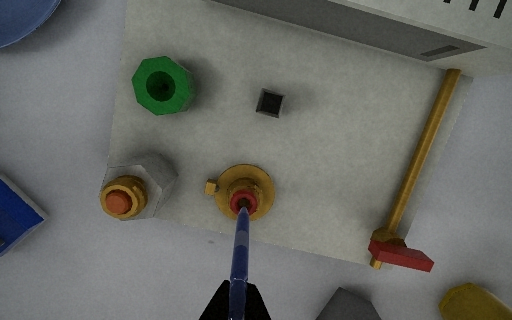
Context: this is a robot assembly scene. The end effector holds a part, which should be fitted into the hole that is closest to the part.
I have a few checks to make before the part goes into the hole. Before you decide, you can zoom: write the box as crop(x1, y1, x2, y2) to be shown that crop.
crop(200, 150, 300, 250)
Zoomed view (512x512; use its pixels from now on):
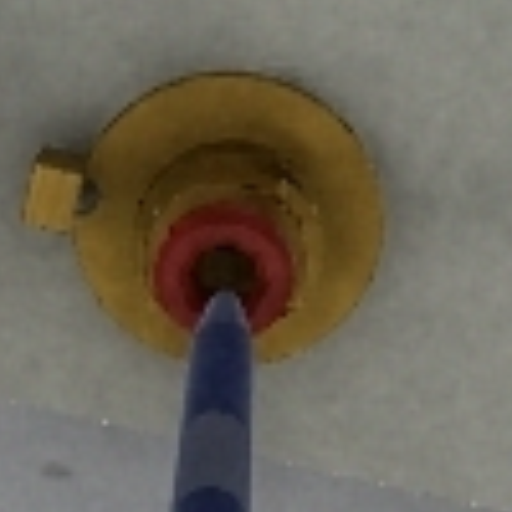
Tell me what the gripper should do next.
Tilt the part's rear end 6 deg toward the camera, pivoting on its leading end. Move the part 2.0 mm toward the camera. Then slide it straight in.
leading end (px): [225, 301]
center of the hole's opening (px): [223, 281]
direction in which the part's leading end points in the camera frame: [-0.01, -0.33, 0.95]
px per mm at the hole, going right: 7.9
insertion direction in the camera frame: [-0.01, -0.22, 0.97]
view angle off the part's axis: 30 deg
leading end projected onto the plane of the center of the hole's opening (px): [226, 296]
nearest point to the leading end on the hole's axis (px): [223, 286]
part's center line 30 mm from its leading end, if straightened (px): [215, 423]
